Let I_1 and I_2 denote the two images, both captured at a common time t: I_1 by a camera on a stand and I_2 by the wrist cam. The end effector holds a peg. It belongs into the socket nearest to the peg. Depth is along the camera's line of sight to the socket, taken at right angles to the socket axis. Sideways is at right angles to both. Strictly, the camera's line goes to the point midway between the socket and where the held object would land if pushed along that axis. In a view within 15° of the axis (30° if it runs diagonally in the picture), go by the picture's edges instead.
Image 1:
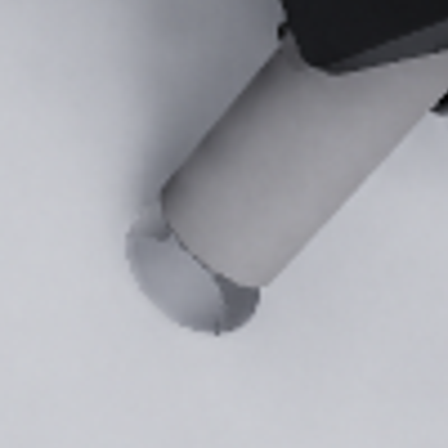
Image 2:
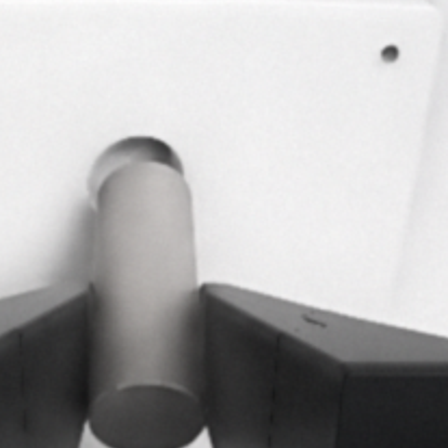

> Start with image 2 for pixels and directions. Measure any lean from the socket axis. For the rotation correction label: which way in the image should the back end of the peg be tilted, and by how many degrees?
Right, 17°
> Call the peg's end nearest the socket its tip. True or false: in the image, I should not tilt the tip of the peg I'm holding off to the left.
False
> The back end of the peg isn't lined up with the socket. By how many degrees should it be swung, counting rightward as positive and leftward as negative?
+17°
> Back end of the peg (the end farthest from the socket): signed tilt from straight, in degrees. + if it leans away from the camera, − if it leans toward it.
4°
